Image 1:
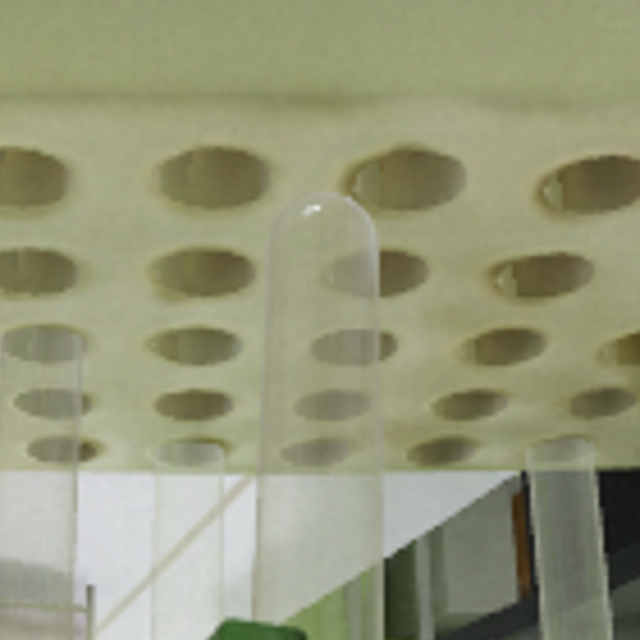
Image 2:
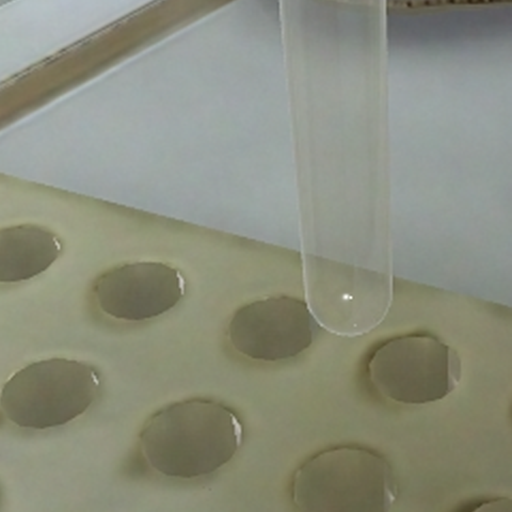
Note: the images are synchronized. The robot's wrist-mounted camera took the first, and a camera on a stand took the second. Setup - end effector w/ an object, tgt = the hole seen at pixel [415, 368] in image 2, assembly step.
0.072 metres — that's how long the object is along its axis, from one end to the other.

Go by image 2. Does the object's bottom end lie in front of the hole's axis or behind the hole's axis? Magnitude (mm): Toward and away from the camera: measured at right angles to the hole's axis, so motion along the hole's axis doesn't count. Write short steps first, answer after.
Image 2: leading end at (350, 327), hole at (415, 368)
Image 1: leading end at (323, 203), hole at (411, 182)
Let g be the gap along the axis, d the offset away from image 2's camera, and s the offset to the right in image 2
s ≈ -8.5 mm
In image 2 it looks 5.4 mm out along the axis: 0.69 g + 0.72 d + 0.03 s = 5.4
In image 1 it looks 1.4 mm out along the axis: 0.86 g - 0.5 d - 0.11 s = 1.4
Solving: g = 3.3 mm, d = 4.7 mm
=> behind, 4.7 mm

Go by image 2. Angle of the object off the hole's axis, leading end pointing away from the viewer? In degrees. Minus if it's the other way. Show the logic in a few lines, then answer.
If it were straight, the object would be seen about 46° from end-on
It's seen about 54° from end-on
Its rear end leans 54 - 46 = 8° away from the viewer, so its leading end points toward the viewer
=> -8

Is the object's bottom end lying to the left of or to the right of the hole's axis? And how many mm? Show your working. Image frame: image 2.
Leading end at (350, 327), hole at (415, 368)
Gap along the axis ≈ 3.3 mm
Pushed straight in, it lands at (351, 345)
Its miss has a component of 63.4 px to the left
Scale that way ≈ 7.46 px/mm
Offset = 63.4 / 7.46 = 8.5 mm
=> left, 8.5 mm
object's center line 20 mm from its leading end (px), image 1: (322, 369)
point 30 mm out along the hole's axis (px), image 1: (433, 449)
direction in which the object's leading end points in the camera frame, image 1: [0.05, -0.82, 0.57]
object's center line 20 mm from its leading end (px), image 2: (343, 192)
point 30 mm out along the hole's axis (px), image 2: (417, 181)
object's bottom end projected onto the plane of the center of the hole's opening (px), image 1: (322, 176)
